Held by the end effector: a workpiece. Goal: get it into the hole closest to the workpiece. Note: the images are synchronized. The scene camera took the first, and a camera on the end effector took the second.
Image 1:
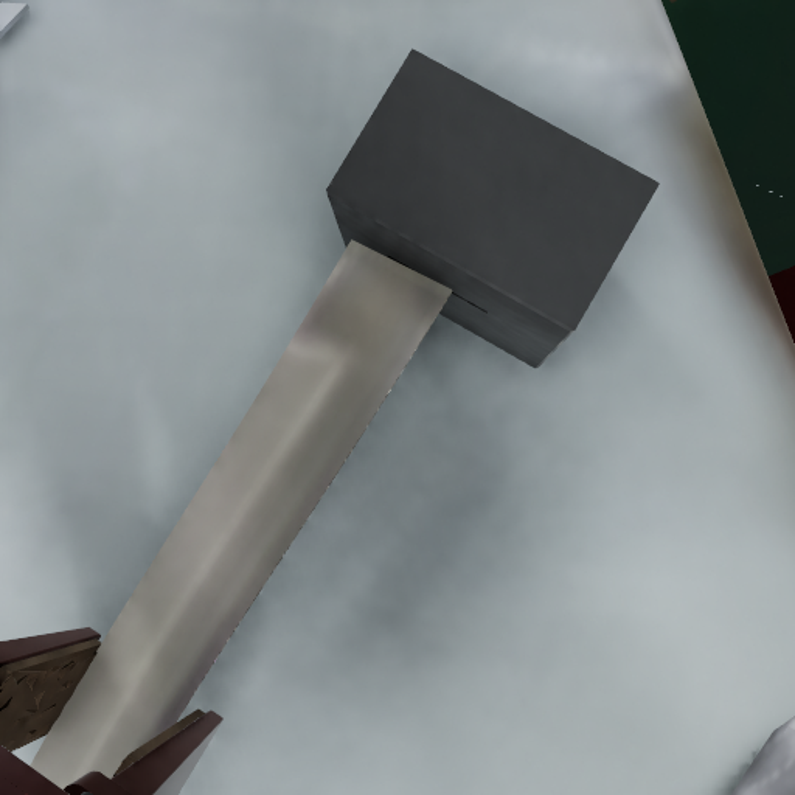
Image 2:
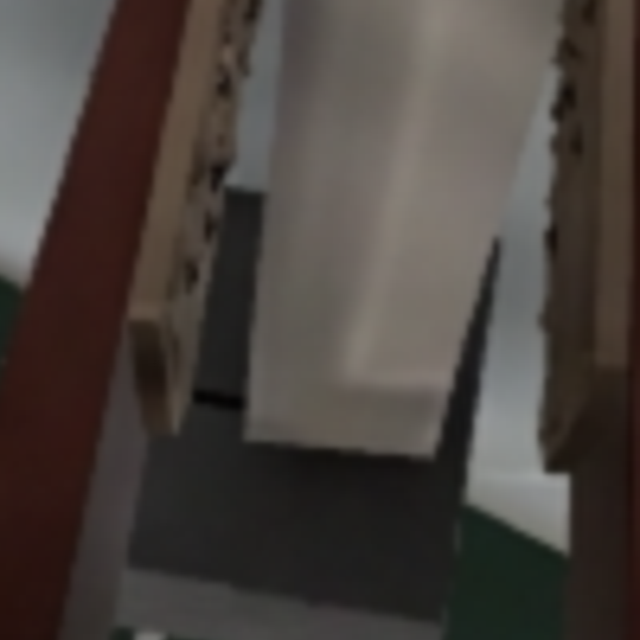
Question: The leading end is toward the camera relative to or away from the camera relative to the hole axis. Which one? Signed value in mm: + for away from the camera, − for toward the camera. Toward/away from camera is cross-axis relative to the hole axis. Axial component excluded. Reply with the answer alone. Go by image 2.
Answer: -4
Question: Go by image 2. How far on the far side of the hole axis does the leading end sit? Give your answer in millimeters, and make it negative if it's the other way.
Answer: -4
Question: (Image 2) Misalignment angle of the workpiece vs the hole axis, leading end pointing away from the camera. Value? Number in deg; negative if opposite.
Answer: -1.8
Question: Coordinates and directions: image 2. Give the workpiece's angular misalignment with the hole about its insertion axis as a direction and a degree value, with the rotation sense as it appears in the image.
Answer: anticlockwise 4.2 deg
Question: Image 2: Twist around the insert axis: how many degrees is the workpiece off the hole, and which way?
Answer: 4.2°, counterclockwise
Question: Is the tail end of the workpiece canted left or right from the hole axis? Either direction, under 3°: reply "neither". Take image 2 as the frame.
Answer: neither
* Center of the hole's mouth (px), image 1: (437, 284)
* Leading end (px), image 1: (403, 262)
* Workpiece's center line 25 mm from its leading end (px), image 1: (343, 361)
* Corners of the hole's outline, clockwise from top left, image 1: (386, 254), (487, 311), (487, 313), (387, 256)
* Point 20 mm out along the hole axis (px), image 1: (390, 362)
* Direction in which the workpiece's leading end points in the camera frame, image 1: [0.51, -0.86, 0.03]
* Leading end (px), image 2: (340, 445)
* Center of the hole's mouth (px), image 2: (282, 412)
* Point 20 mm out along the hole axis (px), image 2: (283, 357)
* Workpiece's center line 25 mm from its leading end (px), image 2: (350, 372)
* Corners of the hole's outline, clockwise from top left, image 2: (190, 388), (377, 422), (375, 436), (187, 401)
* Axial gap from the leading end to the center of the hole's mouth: 0 mm
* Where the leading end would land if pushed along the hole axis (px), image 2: (340, 446)
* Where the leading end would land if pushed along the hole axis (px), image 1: (403, 261)
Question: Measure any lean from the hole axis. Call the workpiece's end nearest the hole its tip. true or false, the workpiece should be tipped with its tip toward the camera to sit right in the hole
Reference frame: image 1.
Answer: false
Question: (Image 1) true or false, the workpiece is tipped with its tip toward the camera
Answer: true
